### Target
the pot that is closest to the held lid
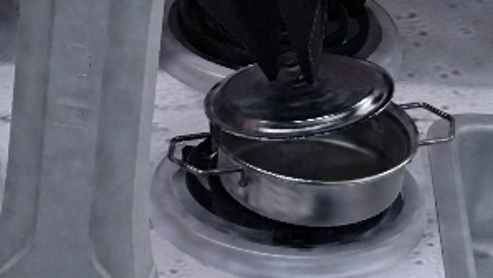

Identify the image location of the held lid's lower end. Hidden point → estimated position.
(299, 97)
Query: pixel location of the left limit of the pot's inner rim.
(213, 118)
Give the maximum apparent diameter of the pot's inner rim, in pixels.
200
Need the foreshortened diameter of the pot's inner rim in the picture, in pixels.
99
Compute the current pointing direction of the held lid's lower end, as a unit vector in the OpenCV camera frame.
[0.14, 0.90, 0.42]
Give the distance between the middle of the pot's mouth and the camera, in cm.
160.9 cm
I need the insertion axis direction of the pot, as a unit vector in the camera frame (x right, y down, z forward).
[-0.05, 0.87, 0.48]
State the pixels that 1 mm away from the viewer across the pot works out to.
1.0
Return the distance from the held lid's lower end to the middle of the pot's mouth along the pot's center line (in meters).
0.012
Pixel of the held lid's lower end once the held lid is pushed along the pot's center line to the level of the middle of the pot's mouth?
(297, 118)
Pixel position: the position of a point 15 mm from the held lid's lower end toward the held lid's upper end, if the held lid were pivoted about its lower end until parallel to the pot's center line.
(301, 69)
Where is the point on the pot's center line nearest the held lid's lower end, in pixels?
(316, 107)
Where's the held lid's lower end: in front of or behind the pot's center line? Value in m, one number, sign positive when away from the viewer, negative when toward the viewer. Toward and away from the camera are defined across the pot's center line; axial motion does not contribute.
0.008
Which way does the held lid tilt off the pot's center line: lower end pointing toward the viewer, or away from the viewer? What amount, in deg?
3° toward
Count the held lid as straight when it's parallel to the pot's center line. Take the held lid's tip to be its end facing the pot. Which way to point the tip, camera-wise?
Away from the camera.
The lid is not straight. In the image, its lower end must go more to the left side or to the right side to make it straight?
left
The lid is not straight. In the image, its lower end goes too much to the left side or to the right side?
right
